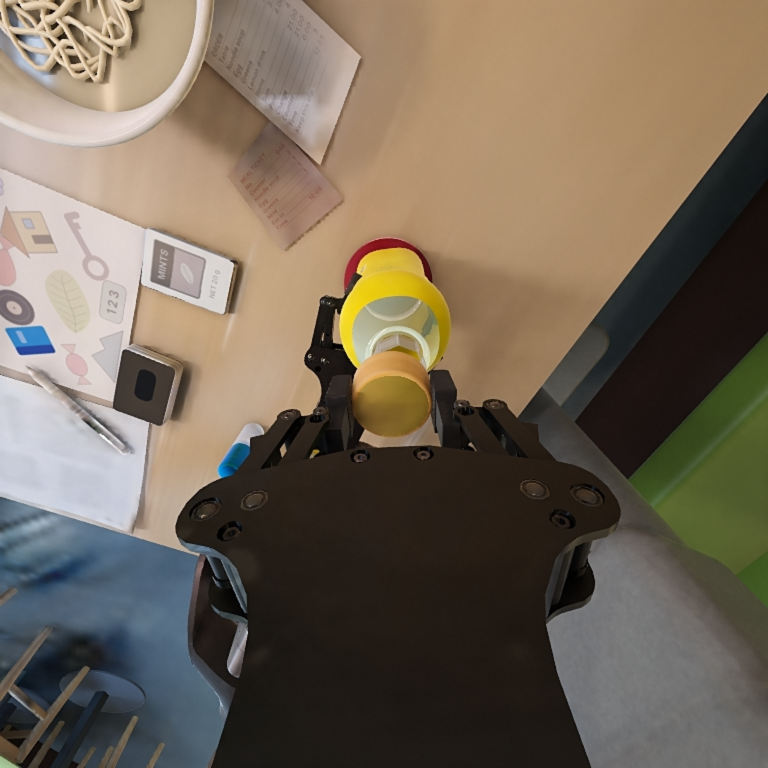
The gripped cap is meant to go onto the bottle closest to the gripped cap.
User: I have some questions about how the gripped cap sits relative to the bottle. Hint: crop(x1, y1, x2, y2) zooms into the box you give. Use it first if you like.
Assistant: crop(310, 310, 440, 440)
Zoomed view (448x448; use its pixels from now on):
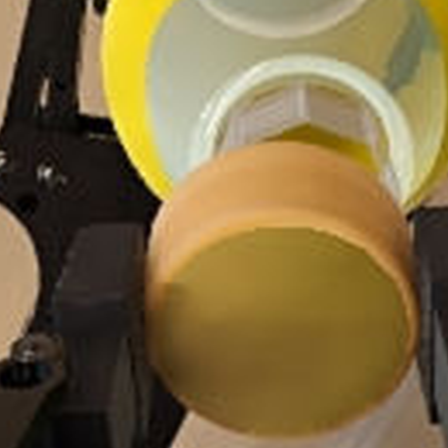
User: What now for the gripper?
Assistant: Tilt the gripped cap's tail end 5 degrees to the near side, pivoting on its leading end. Shift the gripped cap 3.7 mm right and 0.8 mm to the far side. Then guide it straight on.
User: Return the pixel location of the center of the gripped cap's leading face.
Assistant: (280, 257)
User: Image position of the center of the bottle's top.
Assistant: (305, 204)
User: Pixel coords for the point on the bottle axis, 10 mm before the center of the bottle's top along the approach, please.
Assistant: (309, 237)
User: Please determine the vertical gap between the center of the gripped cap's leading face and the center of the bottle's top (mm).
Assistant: 16.8
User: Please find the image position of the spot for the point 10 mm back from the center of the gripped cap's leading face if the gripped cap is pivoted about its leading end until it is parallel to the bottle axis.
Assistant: (282, 297)
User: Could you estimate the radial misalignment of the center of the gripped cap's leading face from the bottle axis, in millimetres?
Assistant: 3.8
